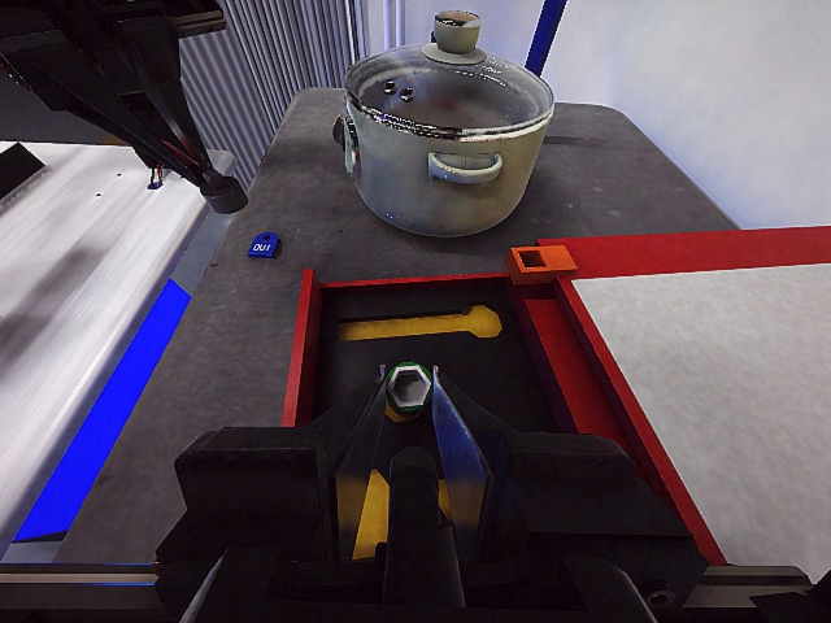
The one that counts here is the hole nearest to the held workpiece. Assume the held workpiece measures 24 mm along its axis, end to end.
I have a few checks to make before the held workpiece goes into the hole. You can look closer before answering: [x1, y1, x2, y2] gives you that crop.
[330, 330, 460, 460]
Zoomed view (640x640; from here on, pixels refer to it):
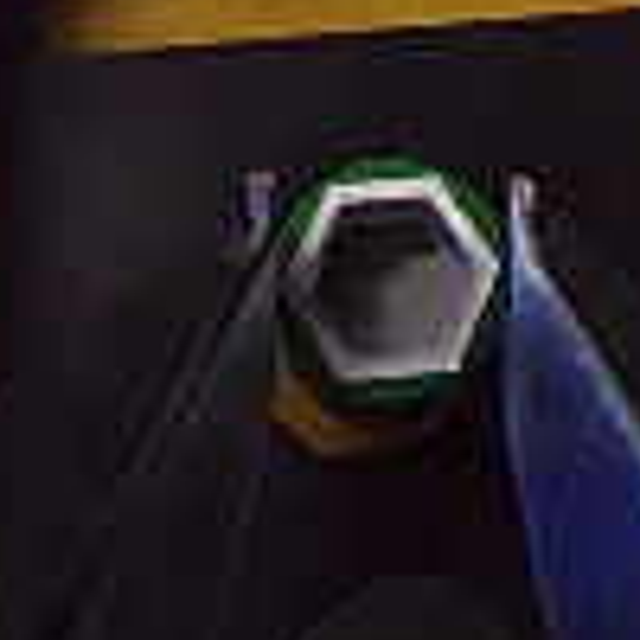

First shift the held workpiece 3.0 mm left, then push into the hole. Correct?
No. Tilt the held workpiece's tail end 5° up in the image, pivoting on its lower end. Then make that move, and push it straight in.

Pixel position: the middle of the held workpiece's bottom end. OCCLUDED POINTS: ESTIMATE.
(385, 321)

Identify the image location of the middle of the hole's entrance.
(357, 336)

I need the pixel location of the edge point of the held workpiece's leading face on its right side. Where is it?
(487, 322)

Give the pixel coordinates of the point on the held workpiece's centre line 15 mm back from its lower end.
(388, 294)

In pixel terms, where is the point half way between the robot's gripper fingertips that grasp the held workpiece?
(388, 240)

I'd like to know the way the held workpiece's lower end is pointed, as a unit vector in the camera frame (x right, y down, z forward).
[-0.05, 0.46, 0.89]

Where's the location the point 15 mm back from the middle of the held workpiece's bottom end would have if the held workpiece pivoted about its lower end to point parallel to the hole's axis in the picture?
(389, 281)

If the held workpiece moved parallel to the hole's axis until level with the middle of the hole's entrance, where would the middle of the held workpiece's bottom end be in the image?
(384, 336)
